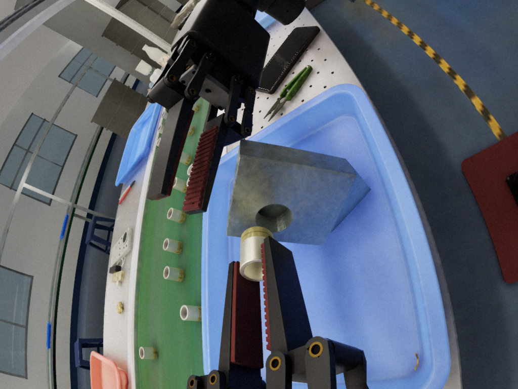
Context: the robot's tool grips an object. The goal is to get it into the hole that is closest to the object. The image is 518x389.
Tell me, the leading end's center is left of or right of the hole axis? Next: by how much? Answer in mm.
14 mm left
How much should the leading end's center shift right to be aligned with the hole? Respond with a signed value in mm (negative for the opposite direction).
14
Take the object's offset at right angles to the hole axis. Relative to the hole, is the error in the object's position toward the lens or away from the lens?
Away from the lens
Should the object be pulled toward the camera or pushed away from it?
pulled
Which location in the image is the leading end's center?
(257, 238)
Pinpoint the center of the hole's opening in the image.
(274, 218)
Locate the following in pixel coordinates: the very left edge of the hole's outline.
(255, 220)
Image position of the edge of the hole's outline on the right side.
(292, 217)
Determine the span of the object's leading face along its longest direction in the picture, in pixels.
32
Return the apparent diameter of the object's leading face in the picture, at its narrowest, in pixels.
23
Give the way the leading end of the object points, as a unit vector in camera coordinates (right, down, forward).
[-0.03, -0.56, 0.83]
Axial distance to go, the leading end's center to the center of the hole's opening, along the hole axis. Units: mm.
13 mm
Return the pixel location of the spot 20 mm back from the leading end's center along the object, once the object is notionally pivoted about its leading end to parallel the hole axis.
(258, 259)
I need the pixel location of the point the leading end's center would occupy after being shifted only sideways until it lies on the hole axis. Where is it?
(275, 231)
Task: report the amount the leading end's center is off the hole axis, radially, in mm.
15
